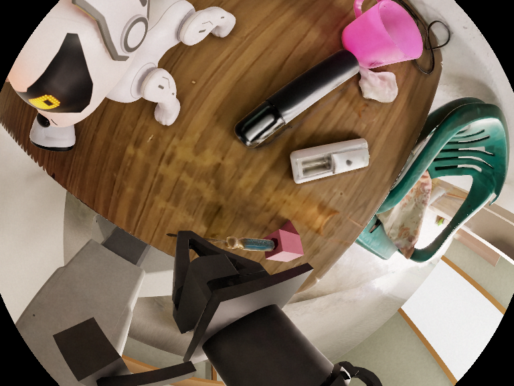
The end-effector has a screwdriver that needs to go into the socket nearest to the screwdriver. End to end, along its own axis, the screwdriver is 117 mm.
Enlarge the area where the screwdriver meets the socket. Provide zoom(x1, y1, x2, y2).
zoom(220, 200, 320, 300)
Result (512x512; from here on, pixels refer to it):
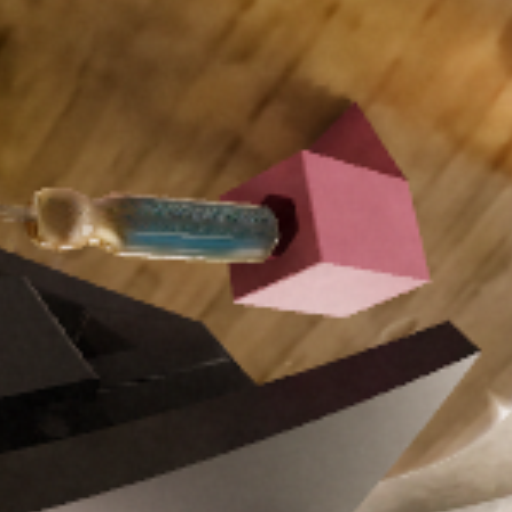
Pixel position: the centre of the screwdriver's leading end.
(268, 234)
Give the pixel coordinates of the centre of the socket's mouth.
(273, 225)
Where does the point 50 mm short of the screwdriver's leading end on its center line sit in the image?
(62, 219)
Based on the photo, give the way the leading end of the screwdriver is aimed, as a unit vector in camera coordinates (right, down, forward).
[0.85, 0.20, 0.49]
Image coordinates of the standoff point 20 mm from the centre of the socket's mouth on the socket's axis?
(206, 210)
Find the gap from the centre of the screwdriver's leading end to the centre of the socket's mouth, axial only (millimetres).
1.5 mm
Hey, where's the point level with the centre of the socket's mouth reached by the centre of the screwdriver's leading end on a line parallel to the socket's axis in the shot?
(272, 235)
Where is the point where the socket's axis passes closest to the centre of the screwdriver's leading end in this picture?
(268, 224)
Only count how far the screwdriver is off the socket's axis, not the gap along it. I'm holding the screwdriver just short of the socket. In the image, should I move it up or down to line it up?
up
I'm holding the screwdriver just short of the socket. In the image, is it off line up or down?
down
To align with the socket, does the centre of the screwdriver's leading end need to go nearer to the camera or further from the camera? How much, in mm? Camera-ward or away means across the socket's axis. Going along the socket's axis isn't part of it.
further, 0.5 mm
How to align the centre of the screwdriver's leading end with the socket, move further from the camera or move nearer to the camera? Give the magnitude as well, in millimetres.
further, 0.5 mm
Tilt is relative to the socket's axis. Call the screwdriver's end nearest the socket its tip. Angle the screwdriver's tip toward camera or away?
away
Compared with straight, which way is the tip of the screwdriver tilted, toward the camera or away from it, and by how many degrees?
Toward the camera, 7°
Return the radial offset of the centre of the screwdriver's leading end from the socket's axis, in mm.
2.2 mm
